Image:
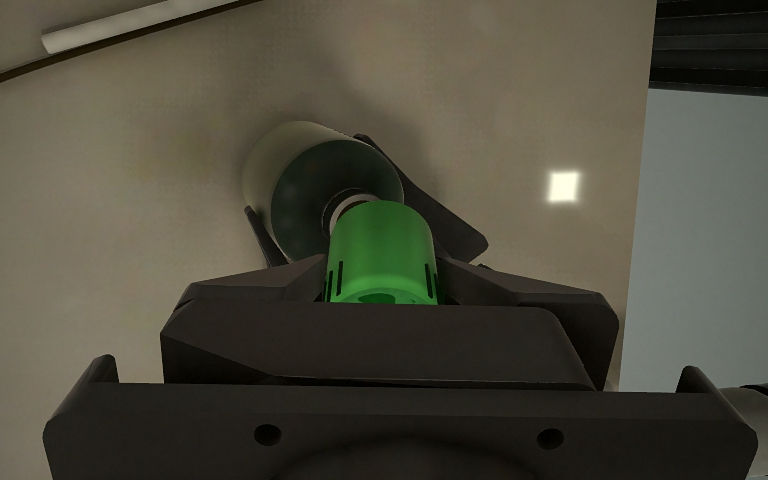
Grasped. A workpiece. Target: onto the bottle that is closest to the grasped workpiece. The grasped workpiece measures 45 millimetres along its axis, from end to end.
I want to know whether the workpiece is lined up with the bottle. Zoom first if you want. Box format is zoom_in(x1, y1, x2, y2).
zoom_in(280, 160, 460, 340)
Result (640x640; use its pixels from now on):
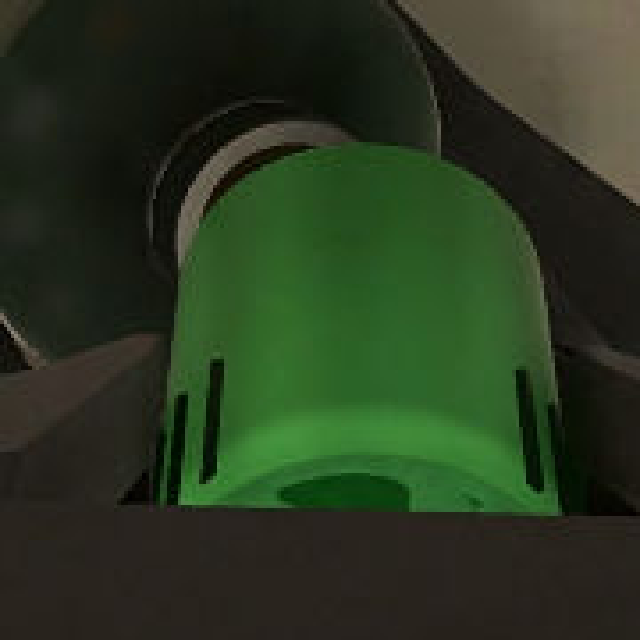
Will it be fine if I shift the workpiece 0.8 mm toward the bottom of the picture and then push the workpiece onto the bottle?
No. That move goes the wrong way. Swing the workpiece's rear end 21° right and 17° toward the top of the picture, pivoting on its leading end. Shift the workpiece 0.8 mm toward the top of the picture. Then slide it straight on.
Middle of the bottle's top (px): (290, 236)
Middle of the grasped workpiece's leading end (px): (360, 296)
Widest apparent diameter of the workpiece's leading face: 362 px
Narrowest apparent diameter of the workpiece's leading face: 295 px
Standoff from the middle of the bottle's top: 20.1 mm
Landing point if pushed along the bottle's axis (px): (291, 243)
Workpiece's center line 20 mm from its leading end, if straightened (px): (441, 359)
